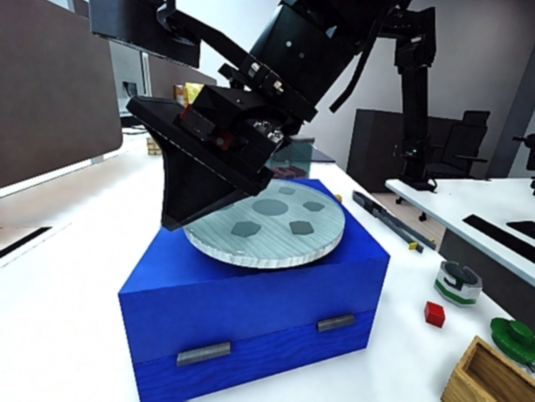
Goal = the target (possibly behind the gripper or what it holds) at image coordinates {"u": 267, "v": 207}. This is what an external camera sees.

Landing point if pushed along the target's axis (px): (269,226)
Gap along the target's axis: 12 mm
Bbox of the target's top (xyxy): [115, 178, 391, 294]
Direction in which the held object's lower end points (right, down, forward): [-0.15, 0.95, 0.27]
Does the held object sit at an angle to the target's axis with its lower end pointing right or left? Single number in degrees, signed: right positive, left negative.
-3
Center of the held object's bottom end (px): (269,213)
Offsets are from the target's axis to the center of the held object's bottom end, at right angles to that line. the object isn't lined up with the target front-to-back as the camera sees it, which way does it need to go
back, away from the camera
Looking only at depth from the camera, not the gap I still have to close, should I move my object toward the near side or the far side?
Toward the far side.
